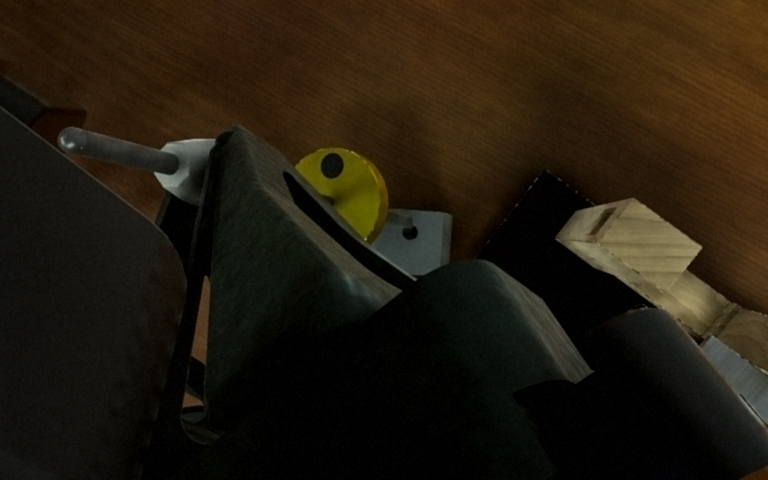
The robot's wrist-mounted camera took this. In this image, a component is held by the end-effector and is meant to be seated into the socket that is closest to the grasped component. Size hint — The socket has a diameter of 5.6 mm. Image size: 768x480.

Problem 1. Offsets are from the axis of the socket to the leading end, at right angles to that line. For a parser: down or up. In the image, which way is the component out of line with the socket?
up
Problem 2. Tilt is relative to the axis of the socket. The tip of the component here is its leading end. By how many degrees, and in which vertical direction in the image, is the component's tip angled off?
4° down
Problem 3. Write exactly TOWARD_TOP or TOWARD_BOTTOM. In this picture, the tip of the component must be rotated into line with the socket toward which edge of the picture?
TOWARD_TOP
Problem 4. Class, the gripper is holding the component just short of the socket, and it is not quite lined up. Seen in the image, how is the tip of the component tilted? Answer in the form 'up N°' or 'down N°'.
down 4°
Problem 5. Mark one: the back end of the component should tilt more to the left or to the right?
right
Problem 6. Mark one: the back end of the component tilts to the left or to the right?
left
